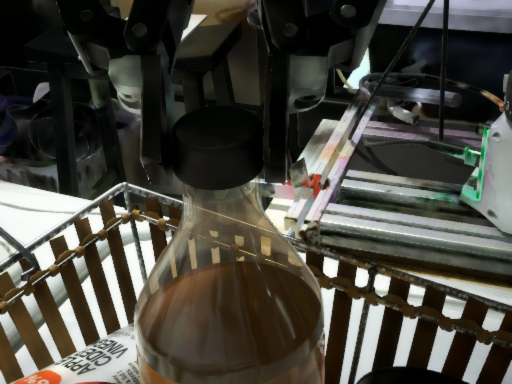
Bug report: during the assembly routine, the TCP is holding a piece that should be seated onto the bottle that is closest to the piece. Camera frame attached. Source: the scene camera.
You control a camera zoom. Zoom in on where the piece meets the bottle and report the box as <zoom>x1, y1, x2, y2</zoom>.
<zoom>150, 90, 300, 240</zoom>
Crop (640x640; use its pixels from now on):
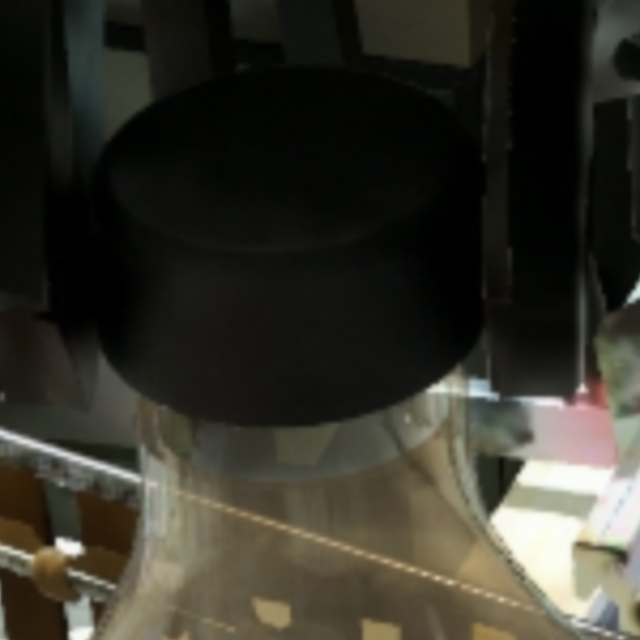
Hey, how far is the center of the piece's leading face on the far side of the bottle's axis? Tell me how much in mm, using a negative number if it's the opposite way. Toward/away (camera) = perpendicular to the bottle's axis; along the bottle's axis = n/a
+0.6
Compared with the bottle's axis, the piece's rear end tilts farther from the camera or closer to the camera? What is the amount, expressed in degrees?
closer, 5.4°
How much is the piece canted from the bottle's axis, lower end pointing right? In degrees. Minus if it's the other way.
-1.2
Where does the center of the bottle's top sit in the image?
(303, 401)
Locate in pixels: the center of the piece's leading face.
(293, 314)
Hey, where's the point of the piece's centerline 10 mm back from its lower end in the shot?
(286, 203)
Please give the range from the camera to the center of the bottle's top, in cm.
23.7 cm
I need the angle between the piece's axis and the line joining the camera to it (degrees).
55.5°
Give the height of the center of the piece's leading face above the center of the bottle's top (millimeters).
7.4 mm
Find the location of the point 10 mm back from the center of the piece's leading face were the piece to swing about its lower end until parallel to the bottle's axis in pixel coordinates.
(283, 196)
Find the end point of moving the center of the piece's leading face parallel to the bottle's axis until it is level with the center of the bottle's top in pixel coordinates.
(301, 397)
